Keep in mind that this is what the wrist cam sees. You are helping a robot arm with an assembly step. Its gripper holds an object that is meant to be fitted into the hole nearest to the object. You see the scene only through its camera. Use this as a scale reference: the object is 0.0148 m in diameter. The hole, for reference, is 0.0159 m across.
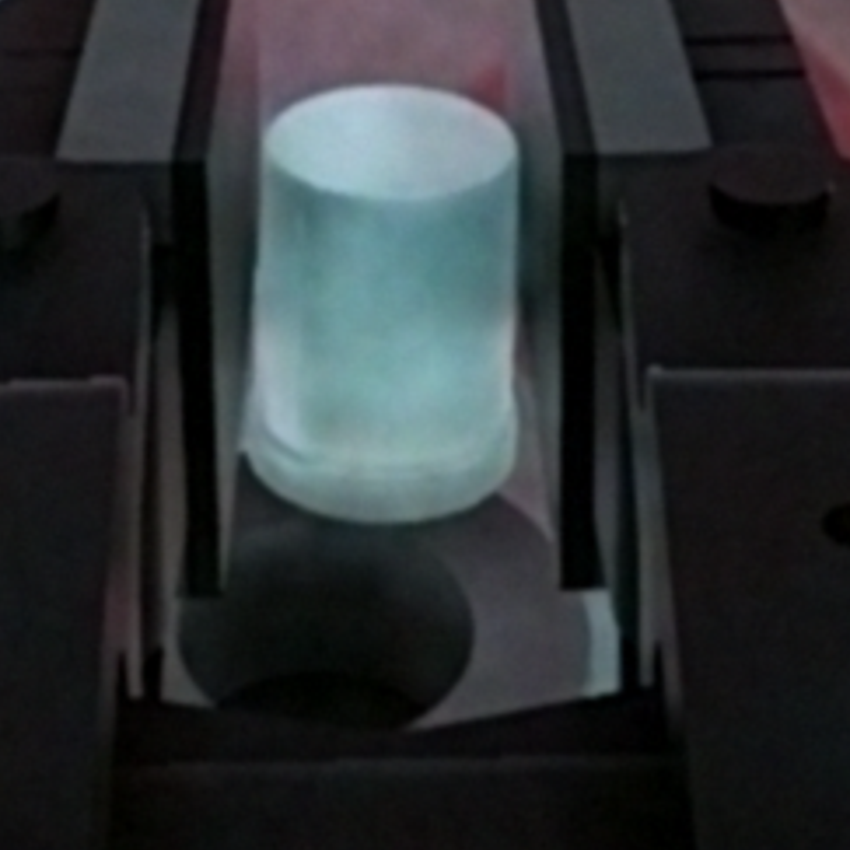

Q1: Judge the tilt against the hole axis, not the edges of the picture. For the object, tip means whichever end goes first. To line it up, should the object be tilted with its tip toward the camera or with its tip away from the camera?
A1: Tilt it 9° with its tip away from the camera.
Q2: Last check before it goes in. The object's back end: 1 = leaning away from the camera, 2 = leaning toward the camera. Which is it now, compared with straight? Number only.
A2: 1
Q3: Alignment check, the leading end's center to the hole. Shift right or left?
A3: Left
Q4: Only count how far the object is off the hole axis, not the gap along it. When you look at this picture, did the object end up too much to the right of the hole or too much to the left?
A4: right
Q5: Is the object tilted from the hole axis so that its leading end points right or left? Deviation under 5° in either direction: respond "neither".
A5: neither
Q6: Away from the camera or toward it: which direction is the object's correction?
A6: Toward the camera.
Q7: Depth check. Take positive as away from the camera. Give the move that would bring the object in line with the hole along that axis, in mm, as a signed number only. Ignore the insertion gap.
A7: -9.5
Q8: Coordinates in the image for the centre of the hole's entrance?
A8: (325, 625)
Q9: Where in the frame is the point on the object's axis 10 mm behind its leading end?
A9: (386, 286)
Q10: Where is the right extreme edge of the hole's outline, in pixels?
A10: (475, 631)
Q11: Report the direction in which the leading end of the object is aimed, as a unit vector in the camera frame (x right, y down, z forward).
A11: [-0.03, 0.95, 0.30]
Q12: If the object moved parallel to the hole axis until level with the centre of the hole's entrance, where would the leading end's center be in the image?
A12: (378, 501)
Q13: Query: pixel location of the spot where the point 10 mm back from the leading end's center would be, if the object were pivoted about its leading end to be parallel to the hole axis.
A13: (388, 303)
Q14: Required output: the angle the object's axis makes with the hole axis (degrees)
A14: 9
